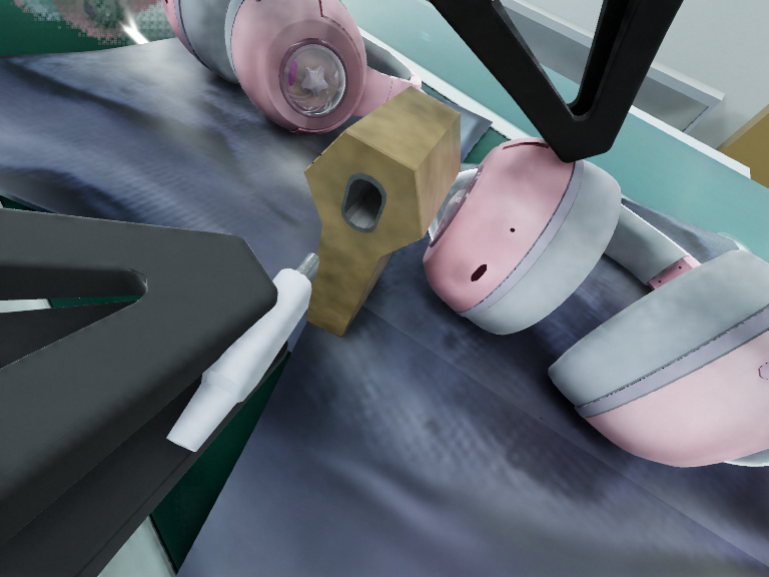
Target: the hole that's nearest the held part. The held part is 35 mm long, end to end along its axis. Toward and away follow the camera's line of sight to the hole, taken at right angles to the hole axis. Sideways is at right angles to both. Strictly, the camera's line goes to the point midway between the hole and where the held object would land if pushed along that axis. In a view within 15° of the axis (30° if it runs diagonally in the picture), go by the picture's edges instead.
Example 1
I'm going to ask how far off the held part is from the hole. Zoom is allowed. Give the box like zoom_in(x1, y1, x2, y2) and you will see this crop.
zoom_in(80, 90, 550, 560)
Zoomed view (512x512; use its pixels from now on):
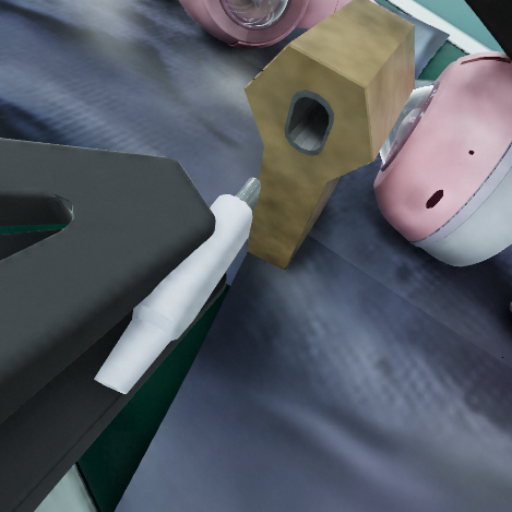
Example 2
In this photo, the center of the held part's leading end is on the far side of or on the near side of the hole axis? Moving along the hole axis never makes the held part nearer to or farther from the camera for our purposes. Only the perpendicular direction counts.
Near side
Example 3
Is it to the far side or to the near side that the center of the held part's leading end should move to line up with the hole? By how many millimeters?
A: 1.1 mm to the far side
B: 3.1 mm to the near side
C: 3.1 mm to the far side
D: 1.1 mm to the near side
C
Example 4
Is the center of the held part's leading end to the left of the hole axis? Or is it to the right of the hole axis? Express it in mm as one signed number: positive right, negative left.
0.8
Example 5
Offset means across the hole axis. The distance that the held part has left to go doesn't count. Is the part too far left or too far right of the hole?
right
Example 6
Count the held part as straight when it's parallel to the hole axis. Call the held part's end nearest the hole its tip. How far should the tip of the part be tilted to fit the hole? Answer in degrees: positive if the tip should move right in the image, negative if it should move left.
+3.9°
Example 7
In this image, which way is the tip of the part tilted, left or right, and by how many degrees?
Left, 3.9 degrees
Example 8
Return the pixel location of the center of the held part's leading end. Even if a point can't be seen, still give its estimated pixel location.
[252, 193]
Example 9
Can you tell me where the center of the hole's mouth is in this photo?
[307, 125]
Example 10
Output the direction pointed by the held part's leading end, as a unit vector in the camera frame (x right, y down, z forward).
[0.31, -0.69, 0.66]
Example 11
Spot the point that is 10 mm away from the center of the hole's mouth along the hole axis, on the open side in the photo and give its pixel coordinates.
[288, 146]
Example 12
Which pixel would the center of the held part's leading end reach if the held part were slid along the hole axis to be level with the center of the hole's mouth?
[316, 120]
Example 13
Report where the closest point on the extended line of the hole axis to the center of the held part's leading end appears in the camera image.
[243, 197]
